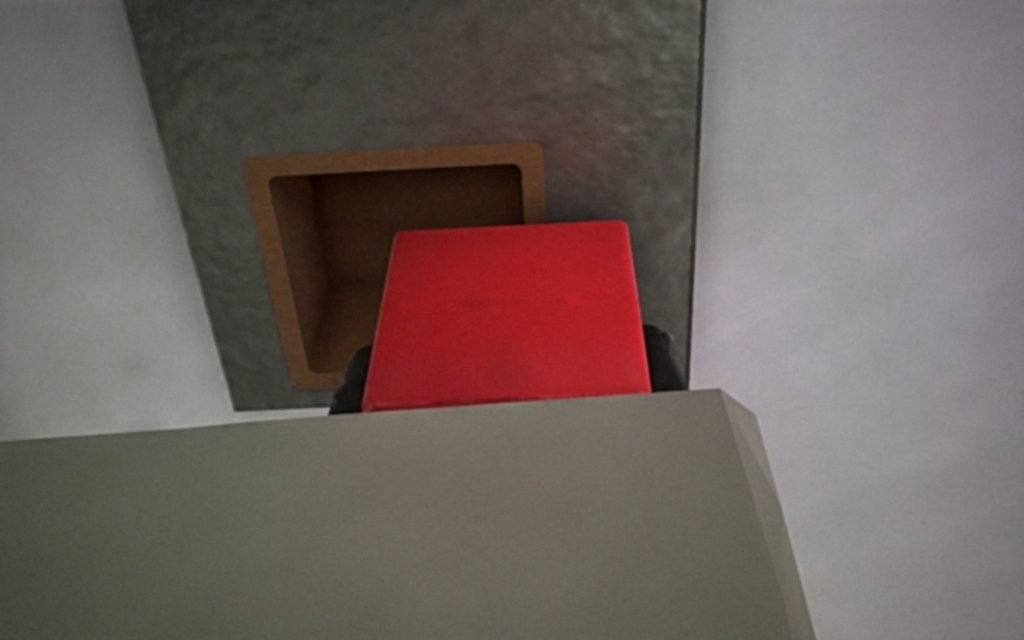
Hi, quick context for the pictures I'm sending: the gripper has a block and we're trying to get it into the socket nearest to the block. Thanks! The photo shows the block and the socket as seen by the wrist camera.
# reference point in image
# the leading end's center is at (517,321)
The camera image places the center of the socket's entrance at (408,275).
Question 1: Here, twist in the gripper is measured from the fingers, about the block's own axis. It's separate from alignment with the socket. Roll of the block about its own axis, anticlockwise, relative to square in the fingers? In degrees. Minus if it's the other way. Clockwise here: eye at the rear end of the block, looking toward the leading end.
-2
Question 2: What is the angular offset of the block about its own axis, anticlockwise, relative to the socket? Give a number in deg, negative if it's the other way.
0
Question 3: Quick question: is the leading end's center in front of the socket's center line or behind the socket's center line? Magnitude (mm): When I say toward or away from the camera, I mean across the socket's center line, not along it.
1.2 mm behind
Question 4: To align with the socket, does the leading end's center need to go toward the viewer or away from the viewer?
toward
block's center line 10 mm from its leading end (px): (516,364)
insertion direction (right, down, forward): [0.00, -0.59, 0.81]
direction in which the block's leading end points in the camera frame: [0.01, -0.58, 0.81]
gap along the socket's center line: 8.0 mm
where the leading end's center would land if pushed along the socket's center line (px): (517,289)
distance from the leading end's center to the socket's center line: 16.2 mm
